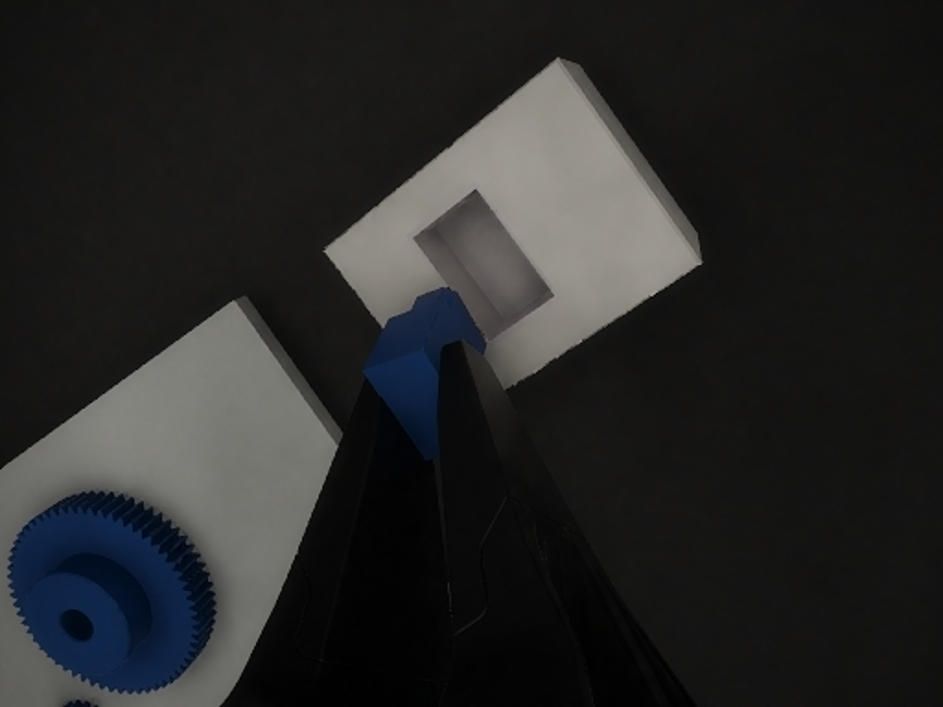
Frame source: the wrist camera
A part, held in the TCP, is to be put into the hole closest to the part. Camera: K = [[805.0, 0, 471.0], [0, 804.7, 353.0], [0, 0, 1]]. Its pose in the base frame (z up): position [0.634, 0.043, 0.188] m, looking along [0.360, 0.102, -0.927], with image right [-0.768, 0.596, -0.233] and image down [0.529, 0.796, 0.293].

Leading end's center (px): [454, 324]
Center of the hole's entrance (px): [482, 266]
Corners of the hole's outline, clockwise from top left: [412, 238], [476, 187], [555, 296], [489, 341]
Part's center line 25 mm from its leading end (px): [425, 402]
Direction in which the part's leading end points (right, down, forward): [0.18, -0.56, 0.81]
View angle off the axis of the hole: 17°
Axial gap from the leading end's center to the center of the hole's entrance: 4 mm
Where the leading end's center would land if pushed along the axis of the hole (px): [460, 319]
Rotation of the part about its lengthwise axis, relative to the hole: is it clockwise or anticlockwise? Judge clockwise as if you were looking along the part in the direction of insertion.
Clockwise
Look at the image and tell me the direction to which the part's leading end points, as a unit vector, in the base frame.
[-0.15, -0.26, -0.95]
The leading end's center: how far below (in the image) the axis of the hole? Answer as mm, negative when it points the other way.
11
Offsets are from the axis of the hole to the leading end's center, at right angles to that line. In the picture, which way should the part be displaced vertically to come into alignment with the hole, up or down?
Up
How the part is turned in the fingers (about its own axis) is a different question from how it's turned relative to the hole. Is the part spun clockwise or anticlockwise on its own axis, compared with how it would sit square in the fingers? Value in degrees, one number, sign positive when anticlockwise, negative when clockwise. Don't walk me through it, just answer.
-1
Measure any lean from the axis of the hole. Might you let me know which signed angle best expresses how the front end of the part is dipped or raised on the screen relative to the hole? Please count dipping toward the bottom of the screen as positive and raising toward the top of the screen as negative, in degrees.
-17°
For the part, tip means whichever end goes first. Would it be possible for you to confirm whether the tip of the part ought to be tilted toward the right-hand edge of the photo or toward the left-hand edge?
It ought to be tilted toward the right-hand edge.
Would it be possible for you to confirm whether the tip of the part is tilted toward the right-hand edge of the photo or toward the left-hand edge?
It is tilted toward the left-hand edge.
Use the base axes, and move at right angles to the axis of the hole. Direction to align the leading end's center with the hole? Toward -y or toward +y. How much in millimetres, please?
-y, 6 mm
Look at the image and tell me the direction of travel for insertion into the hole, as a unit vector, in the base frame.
[0.00, 0.00, -1.00]
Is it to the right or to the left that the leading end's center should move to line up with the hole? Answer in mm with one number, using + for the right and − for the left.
5
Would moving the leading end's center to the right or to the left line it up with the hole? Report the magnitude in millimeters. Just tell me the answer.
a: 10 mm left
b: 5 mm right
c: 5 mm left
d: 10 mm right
b
